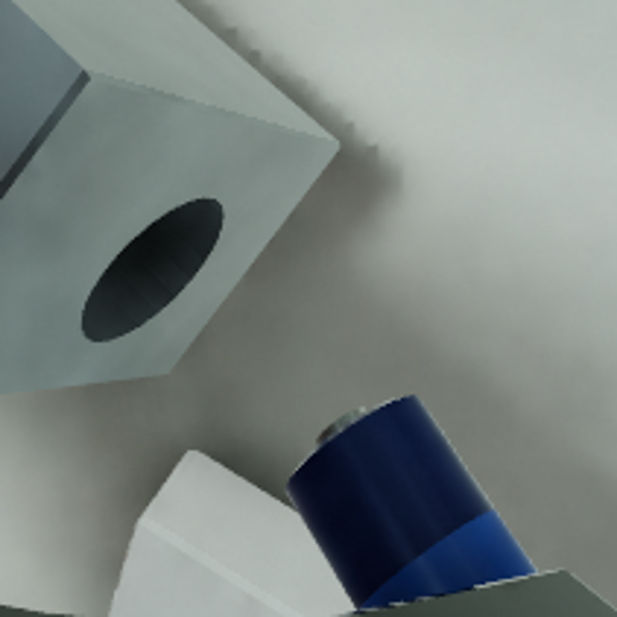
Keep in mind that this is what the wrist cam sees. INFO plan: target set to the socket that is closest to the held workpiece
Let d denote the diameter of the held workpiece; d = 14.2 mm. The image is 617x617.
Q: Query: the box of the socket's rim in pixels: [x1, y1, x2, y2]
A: [81, 197, 224, 342]
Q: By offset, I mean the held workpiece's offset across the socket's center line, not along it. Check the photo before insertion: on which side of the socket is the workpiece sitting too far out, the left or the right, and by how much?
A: The right, 2.1 mm
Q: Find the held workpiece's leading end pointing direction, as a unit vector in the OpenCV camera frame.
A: [-0.54, -0.70, 0.47]
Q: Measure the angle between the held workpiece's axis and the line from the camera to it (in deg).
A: 78
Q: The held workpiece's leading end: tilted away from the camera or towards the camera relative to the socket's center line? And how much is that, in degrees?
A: 0°
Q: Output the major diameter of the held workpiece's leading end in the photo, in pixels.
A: 136
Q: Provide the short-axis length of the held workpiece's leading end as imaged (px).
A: 29
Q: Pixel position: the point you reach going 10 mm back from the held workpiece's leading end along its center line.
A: [405, 526]
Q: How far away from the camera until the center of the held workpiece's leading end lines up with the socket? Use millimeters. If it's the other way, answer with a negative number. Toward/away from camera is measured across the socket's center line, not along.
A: 0.0
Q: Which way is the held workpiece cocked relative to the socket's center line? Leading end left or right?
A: Right
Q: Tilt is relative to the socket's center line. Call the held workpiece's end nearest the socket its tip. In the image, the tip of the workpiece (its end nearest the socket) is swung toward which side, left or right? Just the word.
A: right
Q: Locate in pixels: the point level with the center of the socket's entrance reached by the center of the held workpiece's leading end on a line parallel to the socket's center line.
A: [170, 254]
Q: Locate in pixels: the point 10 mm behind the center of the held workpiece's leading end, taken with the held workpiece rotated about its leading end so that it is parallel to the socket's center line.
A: [424, 508]
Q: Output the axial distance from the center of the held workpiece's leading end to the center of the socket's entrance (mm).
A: 23.1
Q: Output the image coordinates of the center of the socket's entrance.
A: [155, 270]
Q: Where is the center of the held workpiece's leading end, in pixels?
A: [340, 424]
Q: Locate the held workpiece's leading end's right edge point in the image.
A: [395, 385]
